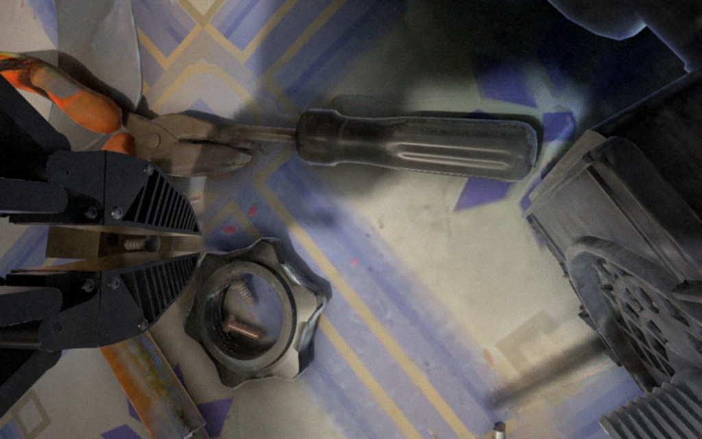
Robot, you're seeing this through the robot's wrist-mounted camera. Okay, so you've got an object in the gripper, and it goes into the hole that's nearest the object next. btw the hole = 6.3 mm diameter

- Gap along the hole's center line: 0.0010 m
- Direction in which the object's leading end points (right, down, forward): [-0.98, 0.05, 0.19]

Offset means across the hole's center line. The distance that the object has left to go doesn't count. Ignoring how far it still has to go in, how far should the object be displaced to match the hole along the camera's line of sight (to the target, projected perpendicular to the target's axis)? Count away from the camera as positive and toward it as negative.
-4.9 mm

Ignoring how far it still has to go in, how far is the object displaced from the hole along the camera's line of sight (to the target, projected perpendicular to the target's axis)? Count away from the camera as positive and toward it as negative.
+4.9 mm
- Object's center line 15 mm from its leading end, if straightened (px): (152, 245)
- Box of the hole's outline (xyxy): [106, 232, 119, 246]
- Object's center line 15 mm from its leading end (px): (154, 243)
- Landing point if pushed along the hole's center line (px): (122, 244)

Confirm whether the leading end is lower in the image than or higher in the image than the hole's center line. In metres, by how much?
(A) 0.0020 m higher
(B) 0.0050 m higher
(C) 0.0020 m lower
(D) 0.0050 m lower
C

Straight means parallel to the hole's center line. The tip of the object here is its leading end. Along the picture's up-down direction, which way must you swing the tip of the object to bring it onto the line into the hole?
Upward

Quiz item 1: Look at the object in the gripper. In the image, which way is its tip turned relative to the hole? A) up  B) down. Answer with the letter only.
B
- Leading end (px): (124, 244)
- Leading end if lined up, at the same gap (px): (115, 239)
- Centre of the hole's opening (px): (113, 239)

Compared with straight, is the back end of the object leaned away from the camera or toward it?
Away from the camera
